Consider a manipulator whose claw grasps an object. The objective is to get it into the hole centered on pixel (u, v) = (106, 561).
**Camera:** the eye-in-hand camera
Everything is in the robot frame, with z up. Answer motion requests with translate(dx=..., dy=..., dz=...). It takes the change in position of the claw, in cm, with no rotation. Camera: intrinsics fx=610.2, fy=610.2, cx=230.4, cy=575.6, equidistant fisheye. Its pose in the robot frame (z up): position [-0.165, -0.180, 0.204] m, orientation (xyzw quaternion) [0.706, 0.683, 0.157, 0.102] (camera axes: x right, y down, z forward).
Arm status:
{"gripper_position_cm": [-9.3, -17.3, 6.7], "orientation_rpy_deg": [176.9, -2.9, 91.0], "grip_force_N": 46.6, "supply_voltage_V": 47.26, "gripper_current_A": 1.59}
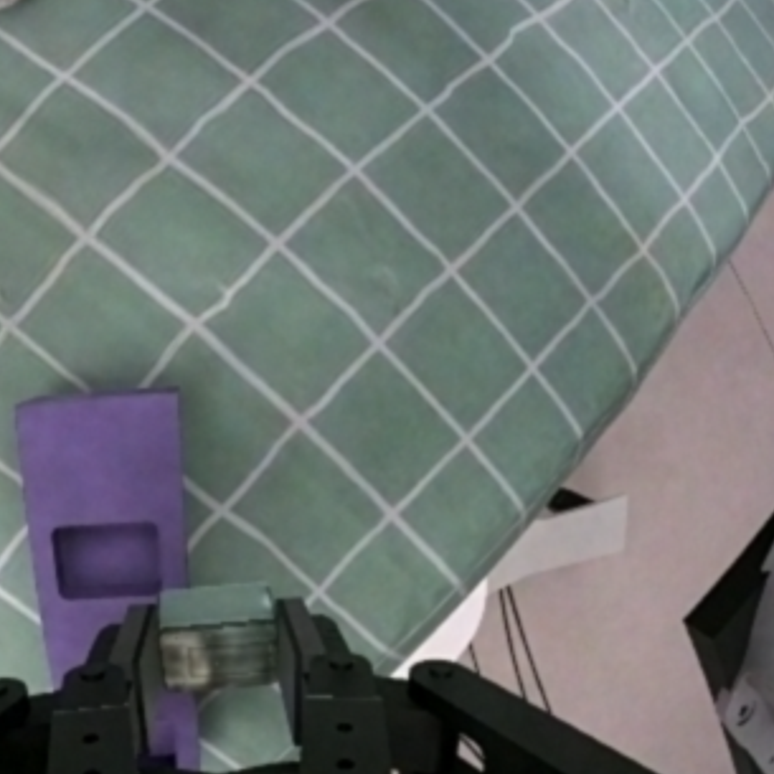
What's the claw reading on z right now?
6.7
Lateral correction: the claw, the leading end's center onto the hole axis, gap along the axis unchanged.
translate(dx=-1.1, dy=-3.1, dz=0.0)
